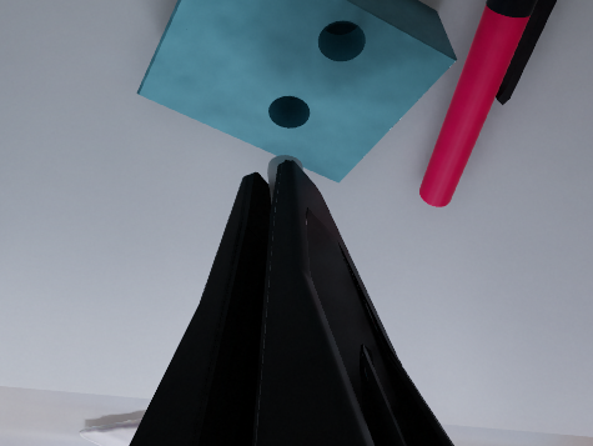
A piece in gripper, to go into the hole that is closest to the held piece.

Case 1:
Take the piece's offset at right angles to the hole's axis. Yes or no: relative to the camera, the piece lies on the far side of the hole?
Yes
